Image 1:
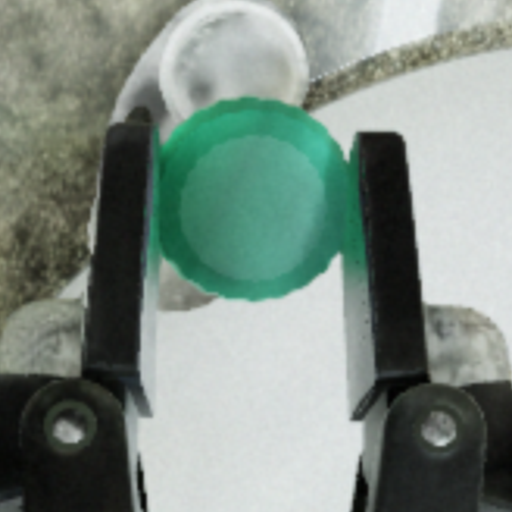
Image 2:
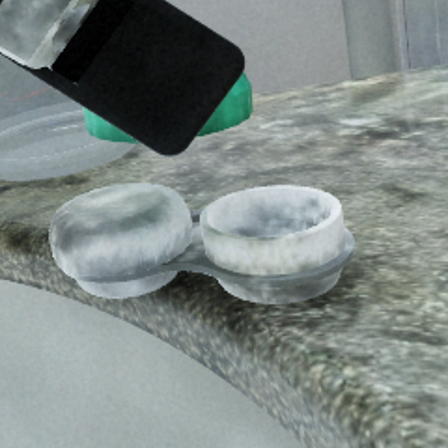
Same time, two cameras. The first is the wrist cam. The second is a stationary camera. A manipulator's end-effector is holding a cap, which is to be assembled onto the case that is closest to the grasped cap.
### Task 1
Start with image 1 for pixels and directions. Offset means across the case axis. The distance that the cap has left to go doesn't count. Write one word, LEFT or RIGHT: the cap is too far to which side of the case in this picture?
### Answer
RIGHT
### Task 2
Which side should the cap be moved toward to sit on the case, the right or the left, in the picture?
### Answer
left
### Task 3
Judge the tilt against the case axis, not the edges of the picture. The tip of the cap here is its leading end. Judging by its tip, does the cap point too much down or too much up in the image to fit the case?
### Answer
down
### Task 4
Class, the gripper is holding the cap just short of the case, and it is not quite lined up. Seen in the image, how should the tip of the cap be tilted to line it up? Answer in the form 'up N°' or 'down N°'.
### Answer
up 3°
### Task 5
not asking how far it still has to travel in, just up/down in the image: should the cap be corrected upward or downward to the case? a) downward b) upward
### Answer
b
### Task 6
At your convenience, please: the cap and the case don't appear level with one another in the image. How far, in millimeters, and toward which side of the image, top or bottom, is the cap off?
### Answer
Toward the bottom, 16.4 mm
